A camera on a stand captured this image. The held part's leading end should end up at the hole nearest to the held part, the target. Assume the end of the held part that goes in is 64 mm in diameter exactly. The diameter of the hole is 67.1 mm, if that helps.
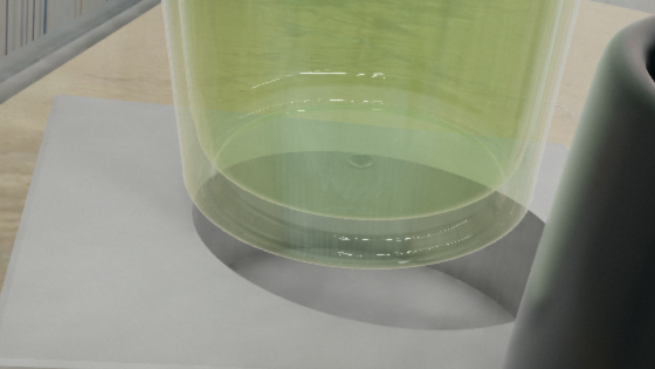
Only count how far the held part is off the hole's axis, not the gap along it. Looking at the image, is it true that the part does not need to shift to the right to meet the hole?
No
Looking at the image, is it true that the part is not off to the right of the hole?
Yes
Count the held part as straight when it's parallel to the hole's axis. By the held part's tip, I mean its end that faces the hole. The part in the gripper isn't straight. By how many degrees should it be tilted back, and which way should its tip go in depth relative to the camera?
6°, tip toward the camera
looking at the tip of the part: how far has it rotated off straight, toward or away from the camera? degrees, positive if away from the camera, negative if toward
+6°
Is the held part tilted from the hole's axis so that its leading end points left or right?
Right
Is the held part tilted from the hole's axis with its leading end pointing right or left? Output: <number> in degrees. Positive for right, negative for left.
6
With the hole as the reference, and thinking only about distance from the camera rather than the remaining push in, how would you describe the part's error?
Further from the camera than the target
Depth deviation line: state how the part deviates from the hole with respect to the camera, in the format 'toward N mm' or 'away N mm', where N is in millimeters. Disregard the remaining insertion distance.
away 3.6 mm
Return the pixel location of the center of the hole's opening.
(384, 227)
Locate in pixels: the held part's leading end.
(360, 177)
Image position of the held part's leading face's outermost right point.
(532, 193)
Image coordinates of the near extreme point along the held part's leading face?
(342, 272)
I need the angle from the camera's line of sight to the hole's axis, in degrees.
65°
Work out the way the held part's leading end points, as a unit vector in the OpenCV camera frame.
[-0.07, 0.84, 0.53]
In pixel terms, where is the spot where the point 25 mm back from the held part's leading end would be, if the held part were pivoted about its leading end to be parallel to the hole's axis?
(383, 40)
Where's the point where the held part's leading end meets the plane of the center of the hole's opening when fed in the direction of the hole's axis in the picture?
(353, 213)
